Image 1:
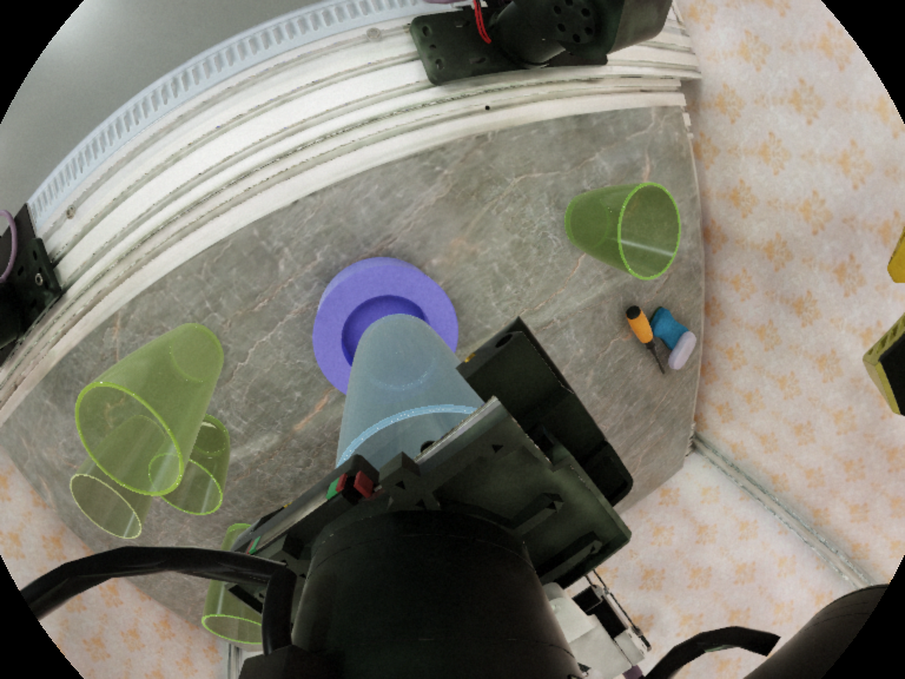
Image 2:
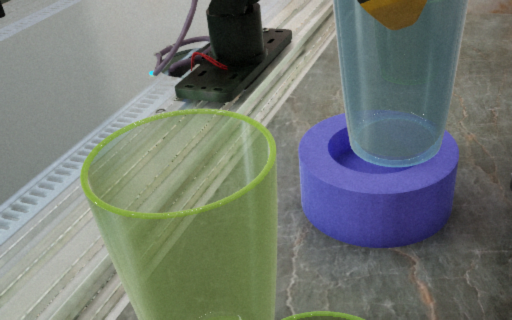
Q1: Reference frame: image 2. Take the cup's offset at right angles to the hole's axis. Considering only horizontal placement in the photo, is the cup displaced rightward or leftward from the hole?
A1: It's displaced rightward.

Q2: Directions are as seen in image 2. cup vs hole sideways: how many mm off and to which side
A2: 12.7 mm, right

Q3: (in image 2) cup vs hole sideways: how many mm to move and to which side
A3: 12.7 mm, left

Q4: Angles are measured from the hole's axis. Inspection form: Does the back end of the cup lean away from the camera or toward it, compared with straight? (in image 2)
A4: The back end leans 3° toward the camera.
